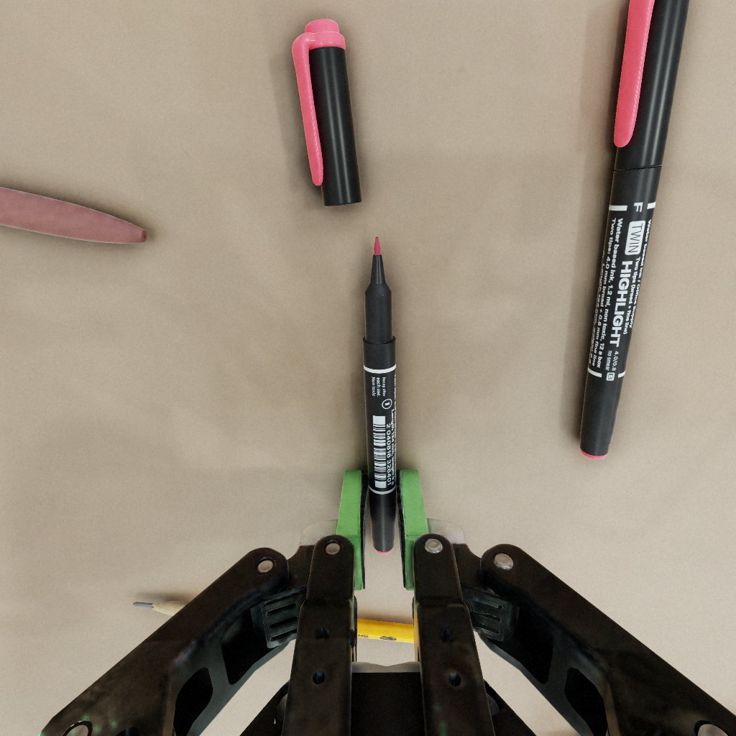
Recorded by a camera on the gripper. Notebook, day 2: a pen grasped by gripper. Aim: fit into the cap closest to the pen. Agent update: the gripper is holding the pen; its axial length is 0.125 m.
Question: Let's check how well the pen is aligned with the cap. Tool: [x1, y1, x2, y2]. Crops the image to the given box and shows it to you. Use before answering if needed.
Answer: [290, 140, 470, 320]
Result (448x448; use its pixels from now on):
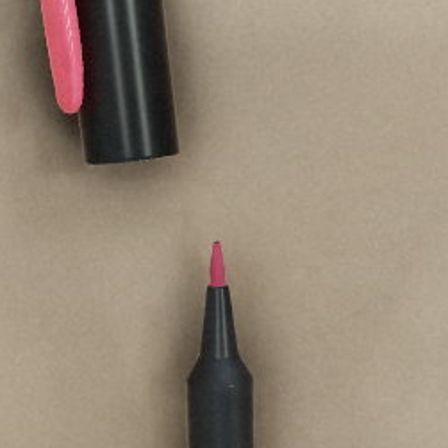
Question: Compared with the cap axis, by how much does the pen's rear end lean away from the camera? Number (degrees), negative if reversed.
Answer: 0
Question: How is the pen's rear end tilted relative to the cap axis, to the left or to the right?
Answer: Left
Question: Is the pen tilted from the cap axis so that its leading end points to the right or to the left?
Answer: Right
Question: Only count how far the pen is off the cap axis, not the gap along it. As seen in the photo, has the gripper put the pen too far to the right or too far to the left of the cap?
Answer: It has put it too far to the right.
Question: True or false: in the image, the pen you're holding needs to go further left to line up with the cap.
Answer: True
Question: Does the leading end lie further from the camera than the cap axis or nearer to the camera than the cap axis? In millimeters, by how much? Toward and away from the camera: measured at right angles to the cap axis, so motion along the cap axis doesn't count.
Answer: Unclear from this view: somewhere between 4.0 mm nearer and 10.0 mm further. A closer look or another angle would help.
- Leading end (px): [216, 240]
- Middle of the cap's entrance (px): [132, 159]
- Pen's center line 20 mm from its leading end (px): [220, 407]
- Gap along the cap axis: 9.9 mm
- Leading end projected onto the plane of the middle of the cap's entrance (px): [208, 149]
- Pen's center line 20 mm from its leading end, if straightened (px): [231, 406]
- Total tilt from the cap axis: 4°
